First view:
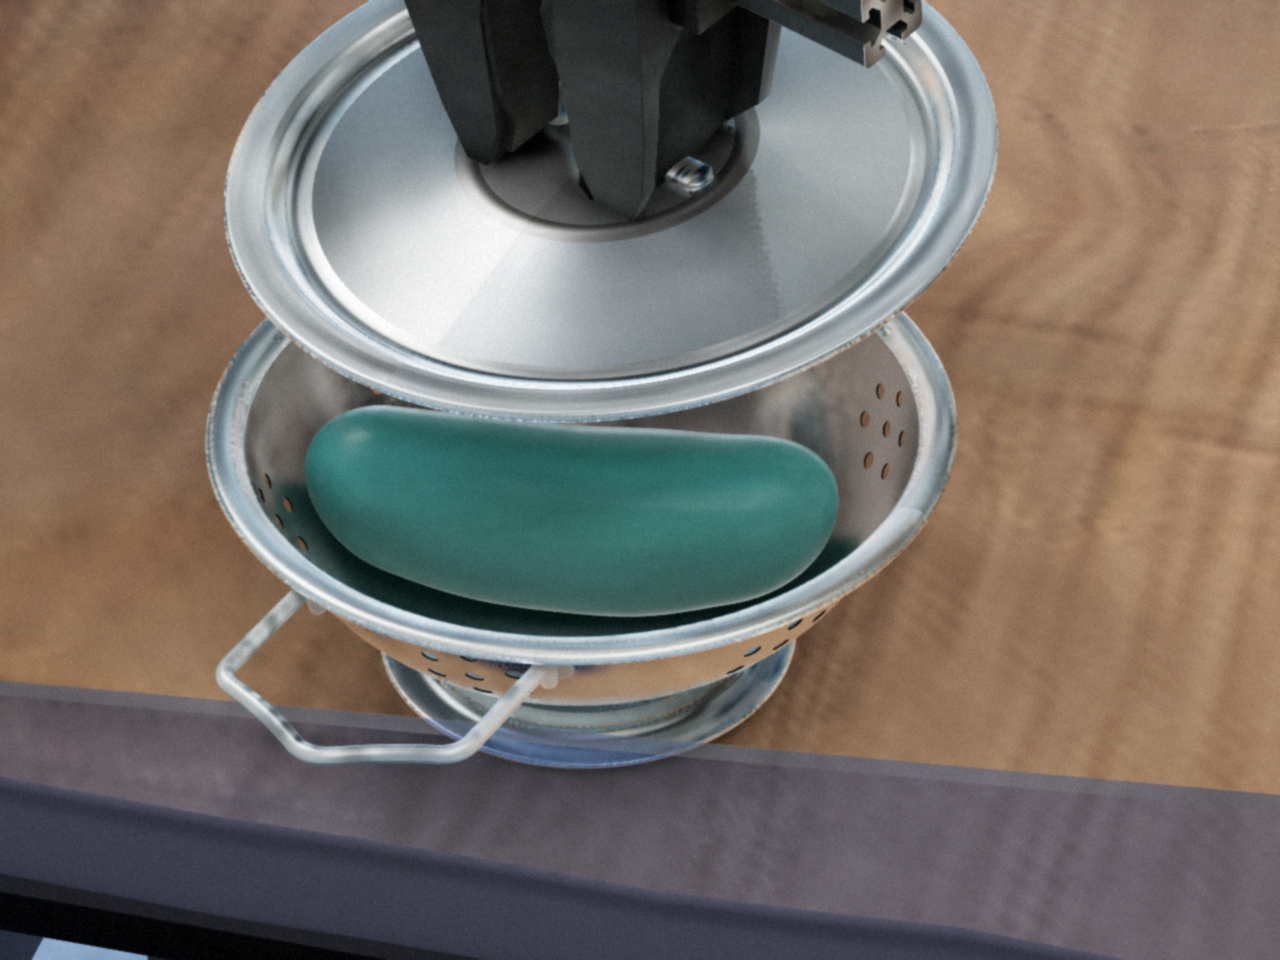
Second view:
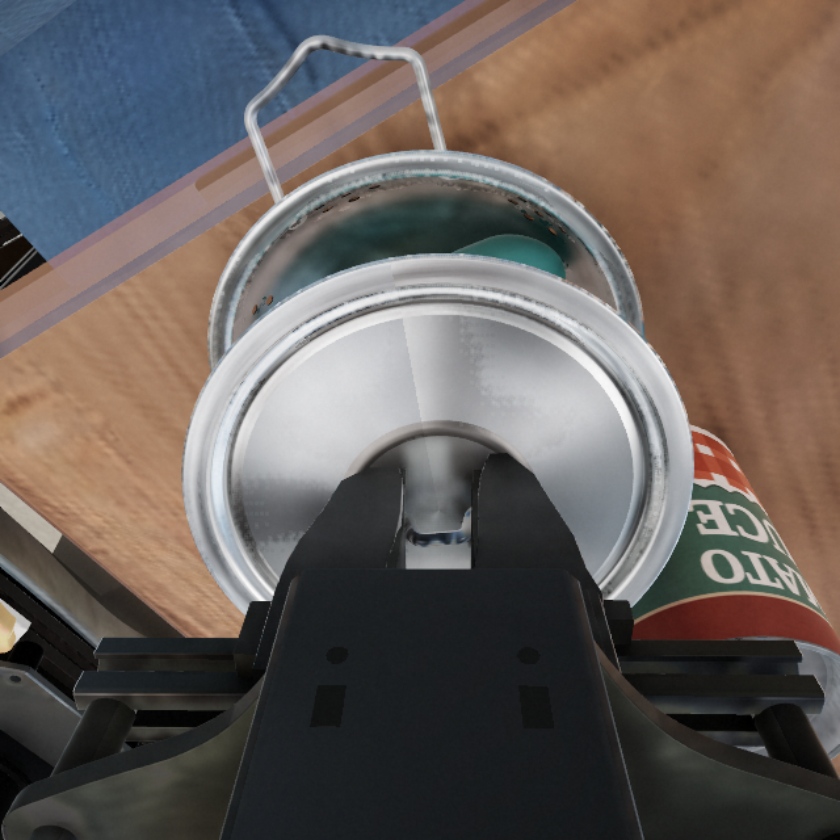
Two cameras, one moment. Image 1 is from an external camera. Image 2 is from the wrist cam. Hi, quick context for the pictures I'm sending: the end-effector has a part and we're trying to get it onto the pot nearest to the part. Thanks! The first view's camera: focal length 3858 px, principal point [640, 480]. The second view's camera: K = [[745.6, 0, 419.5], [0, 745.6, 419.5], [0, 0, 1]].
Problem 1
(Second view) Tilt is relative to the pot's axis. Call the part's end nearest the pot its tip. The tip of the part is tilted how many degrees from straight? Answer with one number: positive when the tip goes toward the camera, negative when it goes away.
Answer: -8°

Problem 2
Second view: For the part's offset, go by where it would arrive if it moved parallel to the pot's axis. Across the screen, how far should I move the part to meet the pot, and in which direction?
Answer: 0.9 mm to the left

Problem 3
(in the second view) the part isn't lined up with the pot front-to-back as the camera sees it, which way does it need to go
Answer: forward, toward the camera

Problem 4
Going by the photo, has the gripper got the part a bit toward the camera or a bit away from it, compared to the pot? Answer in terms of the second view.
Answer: A bit away from the camera, 7.9 mm.
